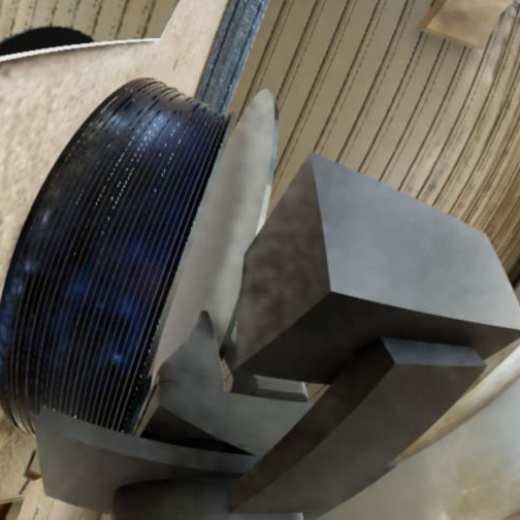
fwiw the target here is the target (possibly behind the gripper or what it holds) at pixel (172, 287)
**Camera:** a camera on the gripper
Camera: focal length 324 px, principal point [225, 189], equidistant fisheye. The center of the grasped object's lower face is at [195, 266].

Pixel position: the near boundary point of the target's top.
[171, 304]
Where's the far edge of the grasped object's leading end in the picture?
[180, 266]
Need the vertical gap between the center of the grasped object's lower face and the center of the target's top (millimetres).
12.7 mm
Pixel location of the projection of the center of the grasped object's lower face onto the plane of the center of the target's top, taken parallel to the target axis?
[181, 261]
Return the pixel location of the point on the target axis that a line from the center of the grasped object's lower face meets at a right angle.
[186, 291]
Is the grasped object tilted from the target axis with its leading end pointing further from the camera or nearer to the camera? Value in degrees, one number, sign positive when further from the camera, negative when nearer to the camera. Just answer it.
-4
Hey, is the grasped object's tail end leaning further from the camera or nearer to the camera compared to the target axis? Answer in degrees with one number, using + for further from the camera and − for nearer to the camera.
+4
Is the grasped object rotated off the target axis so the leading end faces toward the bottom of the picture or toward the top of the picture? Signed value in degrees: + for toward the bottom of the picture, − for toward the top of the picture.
+2
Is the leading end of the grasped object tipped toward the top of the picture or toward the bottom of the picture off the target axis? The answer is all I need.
down
